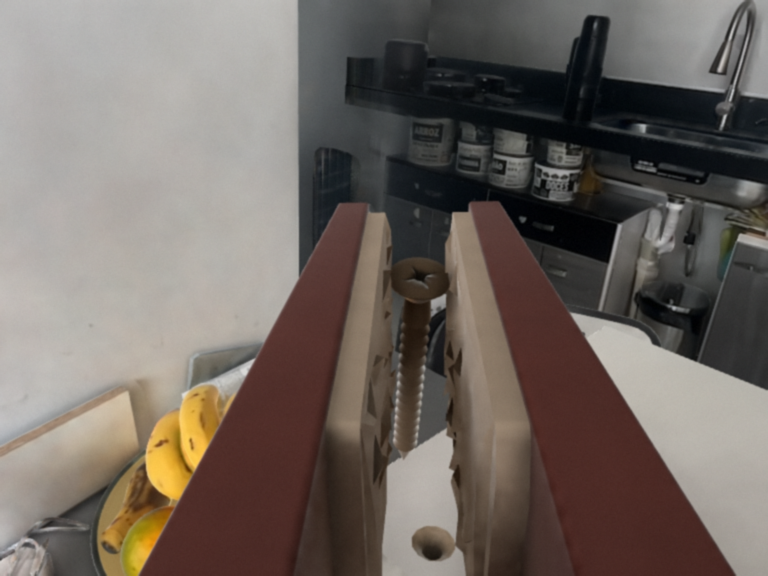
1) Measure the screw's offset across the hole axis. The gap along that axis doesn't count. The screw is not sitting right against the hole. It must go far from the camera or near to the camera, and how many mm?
Far from the camera, by 4.9 mm.
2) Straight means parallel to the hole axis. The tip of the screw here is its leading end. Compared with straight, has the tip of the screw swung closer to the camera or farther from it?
farther
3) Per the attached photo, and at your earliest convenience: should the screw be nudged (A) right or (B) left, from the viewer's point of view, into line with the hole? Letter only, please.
A
